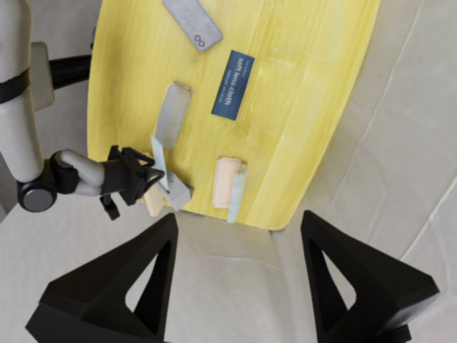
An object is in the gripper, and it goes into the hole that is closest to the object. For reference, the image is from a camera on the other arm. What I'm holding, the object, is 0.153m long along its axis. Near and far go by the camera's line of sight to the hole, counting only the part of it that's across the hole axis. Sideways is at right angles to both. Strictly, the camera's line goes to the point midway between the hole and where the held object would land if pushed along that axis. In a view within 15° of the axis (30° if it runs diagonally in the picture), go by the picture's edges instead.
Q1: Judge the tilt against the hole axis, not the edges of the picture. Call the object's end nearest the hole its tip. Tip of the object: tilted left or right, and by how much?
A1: Left by 5°
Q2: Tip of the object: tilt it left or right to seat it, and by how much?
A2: Right by 5°
